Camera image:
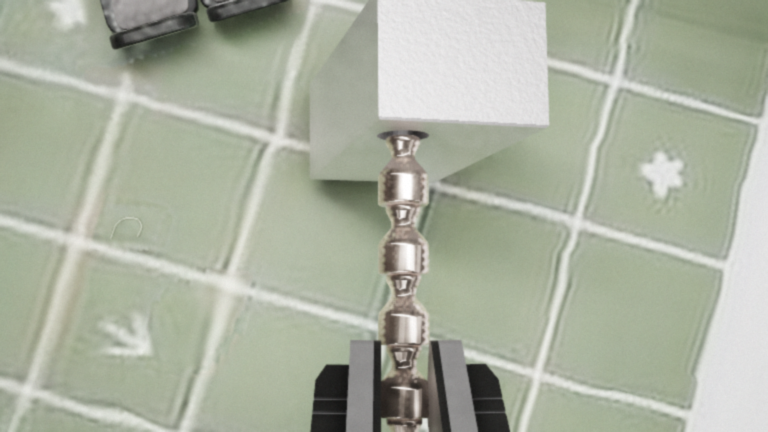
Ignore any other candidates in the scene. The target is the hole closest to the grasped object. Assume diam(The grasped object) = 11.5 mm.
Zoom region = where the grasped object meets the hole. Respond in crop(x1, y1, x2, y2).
crop(270, 80, 520, 330)
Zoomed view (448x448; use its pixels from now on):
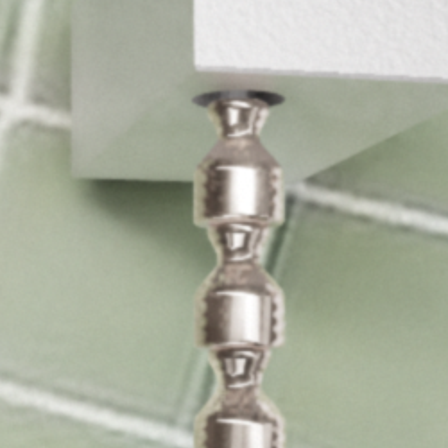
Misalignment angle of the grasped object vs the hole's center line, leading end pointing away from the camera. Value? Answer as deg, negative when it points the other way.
0.5
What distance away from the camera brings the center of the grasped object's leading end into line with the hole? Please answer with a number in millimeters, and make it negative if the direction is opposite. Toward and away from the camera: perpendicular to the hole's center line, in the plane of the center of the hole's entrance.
4.6
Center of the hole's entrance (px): (238, 100)
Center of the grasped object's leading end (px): (238, 103)
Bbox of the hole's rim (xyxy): [191, 90, 285, 109]
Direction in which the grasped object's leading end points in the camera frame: [0.00, -0.99, 0.13]
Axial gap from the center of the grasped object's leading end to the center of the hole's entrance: 1.4 mm
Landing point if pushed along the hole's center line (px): (238, 92)
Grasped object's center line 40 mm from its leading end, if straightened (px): (241, 415)
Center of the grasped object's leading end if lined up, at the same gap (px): (238, 110)
